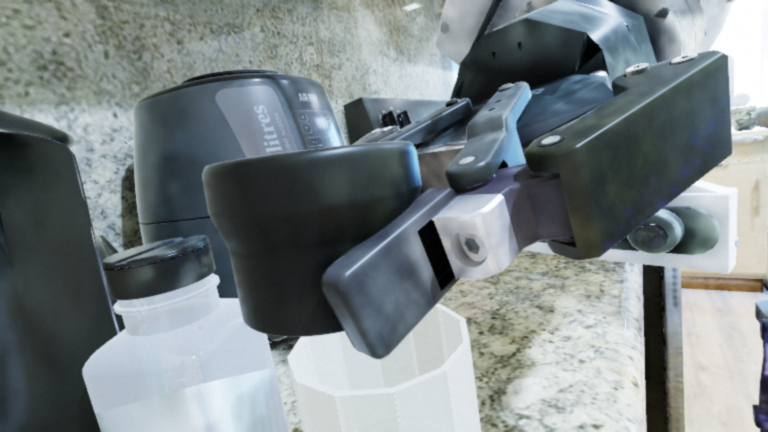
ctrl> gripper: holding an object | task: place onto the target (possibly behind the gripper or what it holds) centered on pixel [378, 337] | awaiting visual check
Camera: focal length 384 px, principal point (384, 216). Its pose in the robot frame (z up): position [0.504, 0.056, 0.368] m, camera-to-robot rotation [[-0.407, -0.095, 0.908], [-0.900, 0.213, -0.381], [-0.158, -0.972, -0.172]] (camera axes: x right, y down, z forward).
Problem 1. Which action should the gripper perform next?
Shift the object 9.0 mm to the right and 18.3 mm nearer to the camera. Then guide it straight on.
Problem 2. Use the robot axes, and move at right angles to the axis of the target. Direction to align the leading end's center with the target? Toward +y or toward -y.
-y
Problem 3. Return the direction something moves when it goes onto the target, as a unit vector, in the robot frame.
[0.00, 0.00, -1.00]
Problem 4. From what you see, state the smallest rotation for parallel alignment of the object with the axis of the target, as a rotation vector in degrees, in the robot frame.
[-2, 0, 0]
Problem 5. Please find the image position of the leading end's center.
(333, 296)
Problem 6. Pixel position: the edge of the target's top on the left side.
(287, 357)
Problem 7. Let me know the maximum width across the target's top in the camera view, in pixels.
183
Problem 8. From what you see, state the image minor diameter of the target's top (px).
89
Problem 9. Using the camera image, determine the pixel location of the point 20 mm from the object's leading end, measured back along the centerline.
(322, 224)
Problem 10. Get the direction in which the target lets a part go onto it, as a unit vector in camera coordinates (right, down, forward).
[0.16, 0.97, 0.17]
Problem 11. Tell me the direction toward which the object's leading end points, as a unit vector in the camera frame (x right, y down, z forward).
[0.12, 0.98, 0.16]
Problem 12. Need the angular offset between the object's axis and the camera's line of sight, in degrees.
70
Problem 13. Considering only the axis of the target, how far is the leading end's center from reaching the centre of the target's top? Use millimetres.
5.1 mm
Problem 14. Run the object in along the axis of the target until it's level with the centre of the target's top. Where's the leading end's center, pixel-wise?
(336, 313)
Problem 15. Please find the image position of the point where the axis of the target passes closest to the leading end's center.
(374, 316)
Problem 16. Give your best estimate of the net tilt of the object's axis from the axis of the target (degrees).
2
